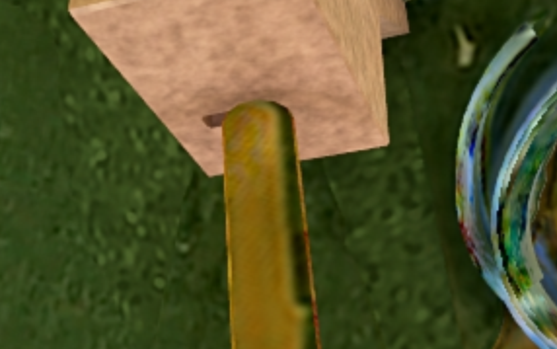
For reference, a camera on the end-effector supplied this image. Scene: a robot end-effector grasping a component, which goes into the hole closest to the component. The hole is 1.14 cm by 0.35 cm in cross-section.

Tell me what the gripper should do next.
Tilt the component's tail end 3° left and 13° away from the camera, pivoting on its leading end. Turn it 17° counterclockwise, as seen from its tail end. Shift the component 2.2 mm left and 7.9 mm away from the camera. Then push it straight in.
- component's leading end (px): (256, 102)
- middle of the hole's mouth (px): (240, 115)
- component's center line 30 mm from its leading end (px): (271, 285)
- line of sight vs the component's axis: 45°
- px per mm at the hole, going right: 7.0
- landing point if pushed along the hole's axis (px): (256, 85)
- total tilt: 14°
